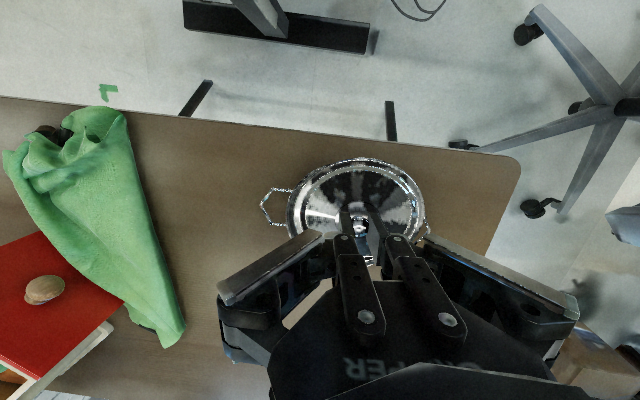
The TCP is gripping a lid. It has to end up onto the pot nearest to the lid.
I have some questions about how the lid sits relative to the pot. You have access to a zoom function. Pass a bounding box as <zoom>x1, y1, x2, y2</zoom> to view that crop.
<zoom>180, 70, 480, 370</zoom>
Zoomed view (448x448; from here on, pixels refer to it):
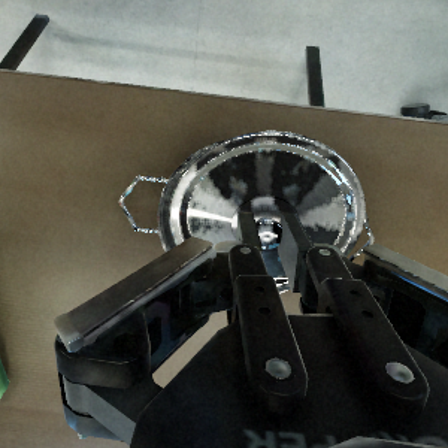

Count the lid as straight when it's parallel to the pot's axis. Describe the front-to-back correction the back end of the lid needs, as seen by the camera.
Leaning toward the camera

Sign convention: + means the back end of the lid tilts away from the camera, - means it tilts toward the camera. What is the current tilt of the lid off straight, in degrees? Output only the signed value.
+9

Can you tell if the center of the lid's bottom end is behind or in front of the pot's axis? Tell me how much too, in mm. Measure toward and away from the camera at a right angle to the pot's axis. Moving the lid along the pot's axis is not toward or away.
6.6 mm in front

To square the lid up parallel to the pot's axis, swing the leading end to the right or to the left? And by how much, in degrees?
1° left
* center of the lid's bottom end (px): [264, 221]
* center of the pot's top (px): [245, 226]
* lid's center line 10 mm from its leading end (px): [266, 232]
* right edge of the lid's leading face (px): [364, 211]
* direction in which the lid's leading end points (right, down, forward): [0.07, -0.51, 0.86]
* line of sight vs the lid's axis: 35°
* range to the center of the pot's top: 19.3 cm
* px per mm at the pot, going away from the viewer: 1.6
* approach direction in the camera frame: [0.07, -0.36, 0.93]
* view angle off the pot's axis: 27°
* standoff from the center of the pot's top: 10.0 mm
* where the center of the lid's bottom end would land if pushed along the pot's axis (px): [263, 213]
